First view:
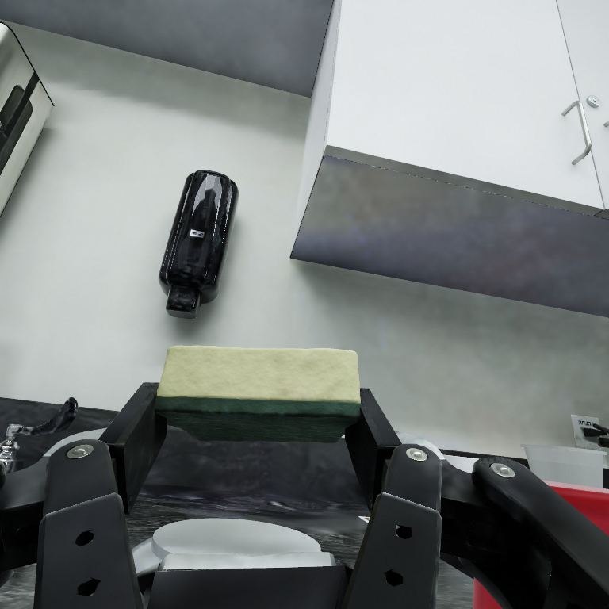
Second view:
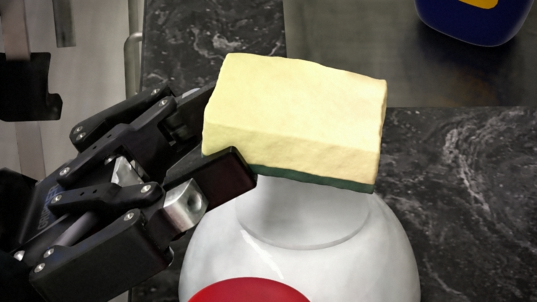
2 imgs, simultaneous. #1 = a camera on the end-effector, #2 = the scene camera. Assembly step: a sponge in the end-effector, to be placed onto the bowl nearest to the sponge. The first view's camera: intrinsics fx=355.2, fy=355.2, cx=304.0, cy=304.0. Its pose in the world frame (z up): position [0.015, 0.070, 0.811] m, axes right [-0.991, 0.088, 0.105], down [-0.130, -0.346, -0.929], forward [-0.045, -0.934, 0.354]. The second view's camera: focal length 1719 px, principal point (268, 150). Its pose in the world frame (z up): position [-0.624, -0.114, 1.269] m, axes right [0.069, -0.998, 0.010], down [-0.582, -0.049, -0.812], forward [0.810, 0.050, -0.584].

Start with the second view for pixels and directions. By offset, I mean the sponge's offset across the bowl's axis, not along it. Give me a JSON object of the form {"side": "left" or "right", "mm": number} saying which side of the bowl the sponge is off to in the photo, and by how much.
{"side": "left", "mm": 4.4}
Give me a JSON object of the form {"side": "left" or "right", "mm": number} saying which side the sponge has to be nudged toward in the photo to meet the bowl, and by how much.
{"side": "right", "mm": 4.4}
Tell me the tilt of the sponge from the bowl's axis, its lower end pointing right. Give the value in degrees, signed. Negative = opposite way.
-7
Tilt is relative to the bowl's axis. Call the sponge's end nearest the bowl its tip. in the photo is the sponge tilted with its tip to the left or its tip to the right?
left
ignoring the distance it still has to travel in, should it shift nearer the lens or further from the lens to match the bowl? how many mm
further from the lens, 2.6 mm
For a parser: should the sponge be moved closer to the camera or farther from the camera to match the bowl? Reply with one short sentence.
It should be moved farther from the camera.
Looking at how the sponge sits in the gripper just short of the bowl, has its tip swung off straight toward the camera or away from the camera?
Its tip has swung 4° toward the camera.
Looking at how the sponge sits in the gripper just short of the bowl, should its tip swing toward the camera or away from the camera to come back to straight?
Its tip should swing 4° away from the camera.
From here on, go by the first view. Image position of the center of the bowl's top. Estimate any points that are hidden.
(239, 537)
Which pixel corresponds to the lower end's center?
(261, 433)
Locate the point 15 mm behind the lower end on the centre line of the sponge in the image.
(263, 396)
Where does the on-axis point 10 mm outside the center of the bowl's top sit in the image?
(243, 508)
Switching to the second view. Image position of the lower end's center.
(294, 141)
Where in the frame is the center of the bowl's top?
(302, 203)
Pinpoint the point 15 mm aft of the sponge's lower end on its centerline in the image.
(298, 113)
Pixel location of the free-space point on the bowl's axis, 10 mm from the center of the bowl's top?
(302, 187)
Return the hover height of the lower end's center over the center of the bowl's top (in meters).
0.0381
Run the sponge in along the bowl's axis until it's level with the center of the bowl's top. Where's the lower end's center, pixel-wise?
(292, 206)
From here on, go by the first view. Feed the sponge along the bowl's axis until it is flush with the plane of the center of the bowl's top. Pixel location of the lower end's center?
(245, 541)
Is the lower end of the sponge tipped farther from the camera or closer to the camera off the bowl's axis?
closer
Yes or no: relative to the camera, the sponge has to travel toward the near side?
No
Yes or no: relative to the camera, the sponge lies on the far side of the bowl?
No
